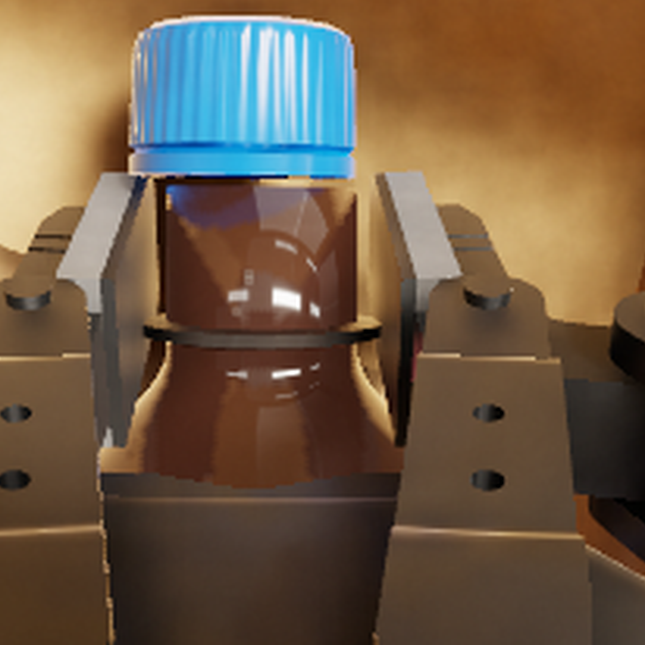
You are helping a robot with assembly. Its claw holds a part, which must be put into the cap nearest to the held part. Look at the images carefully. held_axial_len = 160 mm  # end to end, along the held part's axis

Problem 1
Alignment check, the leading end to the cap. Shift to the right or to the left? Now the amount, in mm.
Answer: left, 3 mm
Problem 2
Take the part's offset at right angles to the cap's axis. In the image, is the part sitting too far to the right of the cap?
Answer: Yes
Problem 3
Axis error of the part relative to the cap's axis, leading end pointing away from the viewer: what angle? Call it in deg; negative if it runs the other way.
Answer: 0.1
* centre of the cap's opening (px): (241, 177)
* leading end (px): (262, 187)
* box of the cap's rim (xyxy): [145, 173, 340, 179]
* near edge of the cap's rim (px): (241, 174)
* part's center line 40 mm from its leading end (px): (261, 482)
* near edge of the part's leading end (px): (263, 185)
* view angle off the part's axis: 89.0°
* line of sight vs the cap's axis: 88.5°
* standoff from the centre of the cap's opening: 1 mm
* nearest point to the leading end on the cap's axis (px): (241, 187)
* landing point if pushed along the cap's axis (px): (262, 177)
